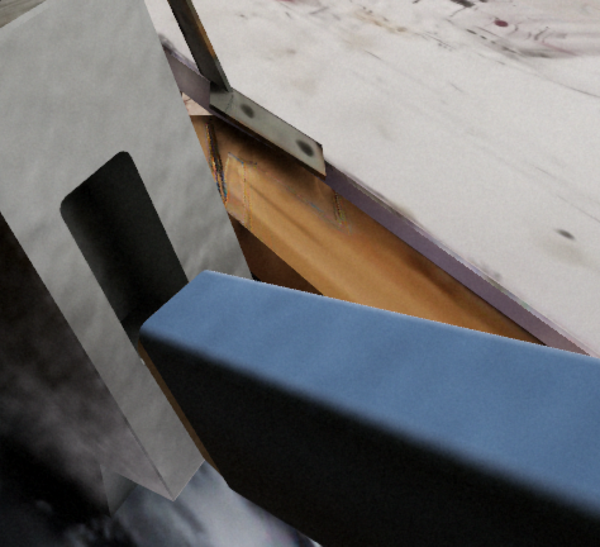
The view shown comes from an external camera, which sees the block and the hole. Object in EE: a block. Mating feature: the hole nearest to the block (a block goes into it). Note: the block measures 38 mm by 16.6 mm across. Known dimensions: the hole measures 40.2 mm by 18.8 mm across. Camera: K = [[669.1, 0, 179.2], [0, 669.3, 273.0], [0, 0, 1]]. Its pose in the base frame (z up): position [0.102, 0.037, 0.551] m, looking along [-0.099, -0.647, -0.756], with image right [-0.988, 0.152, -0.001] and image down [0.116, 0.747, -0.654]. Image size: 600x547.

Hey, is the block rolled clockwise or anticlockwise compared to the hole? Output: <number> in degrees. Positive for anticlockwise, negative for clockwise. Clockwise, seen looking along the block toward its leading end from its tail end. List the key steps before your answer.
Across its leading end, its midline runs from [172, 408] to [234, 348]
Matched to the hole, that would run from [172, 408] to [234, 348]
So it's rolled about 0°
Final answer: 0

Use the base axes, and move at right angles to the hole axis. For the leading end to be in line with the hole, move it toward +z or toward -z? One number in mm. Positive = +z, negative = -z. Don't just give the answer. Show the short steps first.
Move toward the bottom of the picture ≈ -16.9 mm, along [0.35, 0.73, -0.58]
Move away from the viewer ≈ -2.6 mm, along [-0.69, -0.22, -0.69]
z: -16.9 × -0.58 + -2.6 × -0.69 = 11.6 mm
Final answer: 11.6

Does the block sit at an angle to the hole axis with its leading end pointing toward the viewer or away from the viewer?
away

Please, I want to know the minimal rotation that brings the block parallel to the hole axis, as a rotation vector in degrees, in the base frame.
[-2, -7, 8]

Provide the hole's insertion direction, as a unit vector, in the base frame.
[0.63, -0.65, -0.43]

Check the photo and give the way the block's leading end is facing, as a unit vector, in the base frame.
[0.48, -0.71, -0.51]

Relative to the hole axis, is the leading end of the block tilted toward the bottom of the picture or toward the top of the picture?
up

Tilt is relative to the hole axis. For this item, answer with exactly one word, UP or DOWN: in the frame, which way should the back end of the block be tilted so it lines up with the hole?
UP

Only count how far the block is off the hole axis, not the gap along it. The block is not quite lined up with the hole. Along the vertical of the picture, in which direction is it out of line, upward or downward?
Downward

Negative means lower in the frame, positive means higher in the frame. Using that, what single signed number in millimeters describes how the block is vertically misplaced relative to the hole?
-16.9 mm

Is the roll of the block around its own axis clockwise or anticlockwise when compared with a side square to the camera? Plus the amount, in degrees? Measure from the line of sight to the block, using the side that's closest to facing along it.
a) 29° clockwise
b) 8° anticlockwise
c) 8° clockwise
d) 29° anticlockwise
a
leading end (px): [204, 377]
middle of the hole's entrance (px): [137, 263]
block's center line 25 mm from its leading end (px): [312, 424]
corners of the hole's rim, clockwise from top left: [55, 205], [126, 145], [201, 310], [147, 371]
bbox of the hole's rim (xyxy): [55, 145, 201, 371]
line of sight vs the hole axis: 44°
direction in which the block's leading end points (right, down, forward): [-0.58, -0.14, 0.80]
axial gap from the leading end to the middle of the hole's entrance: 20.2 mm
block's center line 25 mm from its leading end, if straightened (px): [332, 418]
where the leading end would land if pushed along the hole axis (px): [125, 352]
